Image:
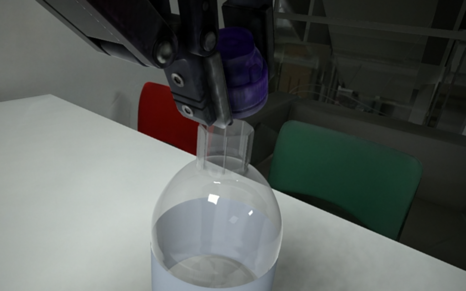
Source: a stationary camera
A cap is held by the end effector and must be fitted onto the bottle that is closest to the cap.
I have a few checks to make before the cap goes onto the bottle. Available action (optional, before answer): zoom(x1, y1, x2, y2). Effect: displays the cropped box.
zoom(140, 0, 320, 180)
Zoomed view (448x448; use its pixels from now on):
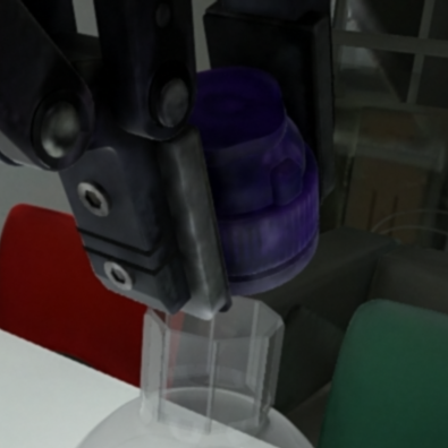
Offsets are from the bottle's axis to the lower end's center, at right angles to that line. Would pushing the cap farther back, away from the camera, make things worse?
Yes
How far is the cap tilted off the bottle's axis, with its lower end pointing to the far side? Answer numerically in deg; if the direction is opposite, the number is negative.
26
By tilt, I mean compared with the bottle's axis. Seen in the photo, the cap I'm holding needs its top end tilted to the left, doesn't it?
No
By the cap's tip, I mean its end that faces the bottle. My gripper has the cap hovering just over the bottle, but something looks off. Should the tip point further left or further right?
Further left.
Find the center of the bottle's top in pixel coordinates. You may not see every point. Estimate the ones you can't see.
[216, 314]
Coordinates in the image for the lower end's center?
[233, 237]
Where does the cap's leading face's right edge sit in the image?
[318, 236]
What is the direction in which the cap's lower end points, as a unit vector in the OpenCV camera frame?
[0.07, 0.63, 0.77]
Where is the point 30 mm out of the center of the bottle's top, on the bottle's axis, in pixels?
[230, 155]
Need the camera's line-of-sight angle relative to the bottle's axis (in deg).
69°
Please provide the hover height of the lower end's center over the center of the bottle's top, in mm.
13.7 mm
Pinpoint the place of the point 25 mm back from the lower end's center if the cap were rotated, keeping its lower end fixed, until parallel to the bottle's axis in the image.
[246, 101]
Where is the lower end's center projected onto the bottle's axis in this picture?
[222, 245]
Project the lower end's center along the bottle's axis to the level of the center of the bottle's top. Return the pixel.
[227, 303]
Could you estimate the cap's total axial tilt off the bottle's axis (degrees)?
28°
